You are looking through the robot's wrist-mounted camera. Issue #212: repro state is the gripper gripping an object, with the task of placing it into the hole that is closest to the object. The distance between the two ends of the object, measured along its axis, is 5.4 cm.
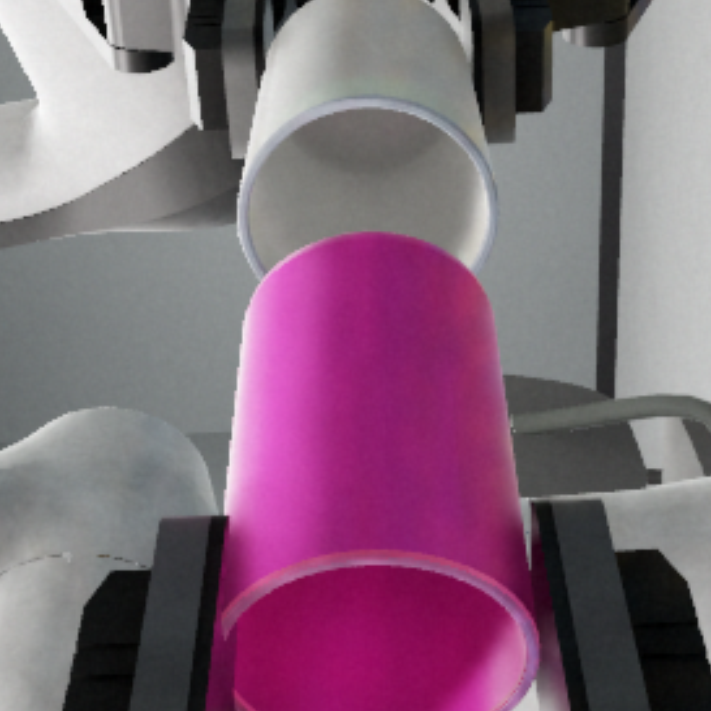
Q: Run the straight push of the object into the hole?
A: Not yet. Swing the object's rear end 11° towards the camera, pivoting on its leading end. Shift the object 3.7 mm away from the camera. Then push it straight in.
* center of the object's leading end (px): [368, 311]
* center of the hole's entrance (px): [367, 219]
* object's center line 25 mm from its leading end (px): [374, 463]
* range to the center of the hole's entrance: 23.4 cm
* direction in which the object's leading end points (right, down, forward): [0.00, -0.68, 0.73]
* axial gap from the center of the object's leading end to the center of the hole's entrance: 31.4 mm
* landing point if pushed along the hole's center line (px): [363, 195]
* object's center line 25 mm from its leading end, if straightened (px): [373, 428]
